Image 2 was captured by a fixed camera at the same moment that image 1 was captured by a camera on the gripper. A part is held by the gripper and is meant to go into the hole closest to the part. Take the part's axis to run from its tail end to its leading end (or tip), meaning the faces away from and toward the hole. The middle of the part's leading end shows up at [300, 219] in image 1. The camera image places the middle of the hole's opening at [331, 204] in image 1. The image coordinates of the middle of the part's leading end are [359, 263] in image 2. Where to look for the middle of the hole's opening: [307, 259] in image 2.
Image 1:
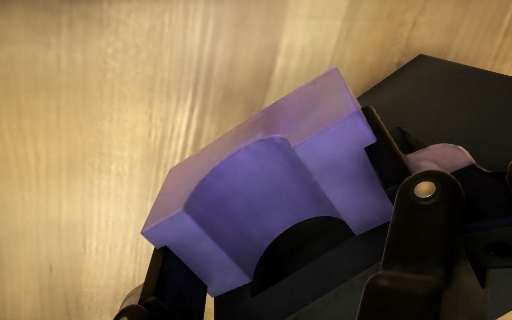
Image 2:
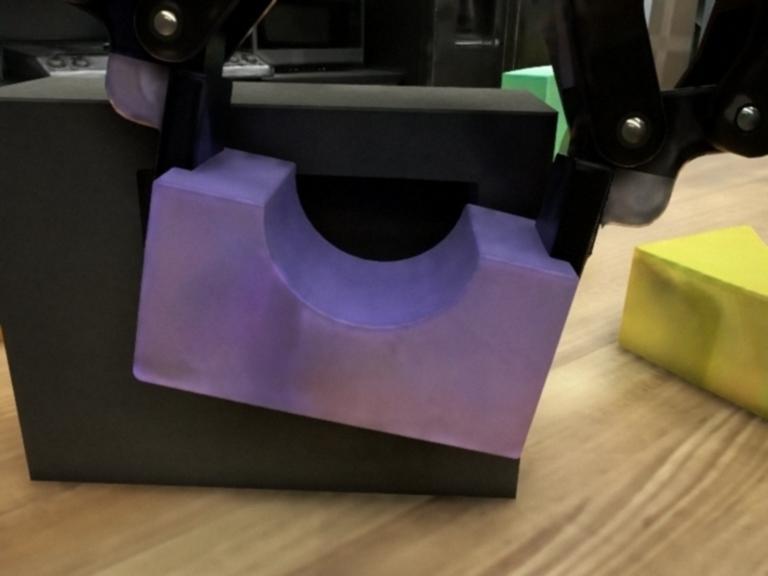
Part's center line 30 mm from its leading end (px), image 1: [254, 160]
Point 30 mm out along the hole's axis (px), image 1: [286, 143]
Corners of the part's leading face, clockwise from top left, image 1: [224, 226], [383, 143], [420, 209], [211, 301]
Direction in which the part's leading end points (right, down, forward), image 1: [0.57, 0.72, 0.40]
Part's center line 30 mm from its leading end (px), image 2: [347, 314]
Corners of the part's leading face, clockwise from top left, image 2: [207, 142], [544, 217], [496, 373], [186, 306]
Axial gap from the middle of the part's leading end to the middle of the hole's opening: 2 mm
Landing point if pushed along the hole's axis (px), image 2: [359, 260]
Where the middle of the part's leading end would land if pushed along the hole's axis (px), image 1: [303, 223]

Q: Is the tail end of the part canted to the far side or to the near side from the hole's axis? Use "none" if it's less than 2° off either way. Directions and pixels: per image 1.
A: none

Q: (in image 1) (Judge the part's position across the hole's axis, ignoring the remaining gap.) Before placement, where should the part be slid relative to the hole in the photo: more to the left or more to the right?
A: It should be slid more to the right.

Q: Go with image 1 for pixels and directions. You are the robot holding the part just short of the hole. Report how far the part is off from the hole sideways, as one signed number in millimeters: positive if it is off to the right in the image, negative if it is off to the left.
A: -12 mm

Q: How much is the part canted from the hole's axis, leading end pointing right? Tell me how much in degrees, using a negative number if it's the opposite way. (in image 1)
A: -0.7

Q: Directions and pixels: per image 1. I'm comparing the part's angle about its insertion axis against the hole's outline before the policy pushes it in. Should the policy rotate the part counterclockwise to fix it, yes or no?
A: Yes.

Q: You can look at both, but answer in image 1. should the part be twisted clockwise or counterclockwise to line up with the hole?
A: counterclockwise
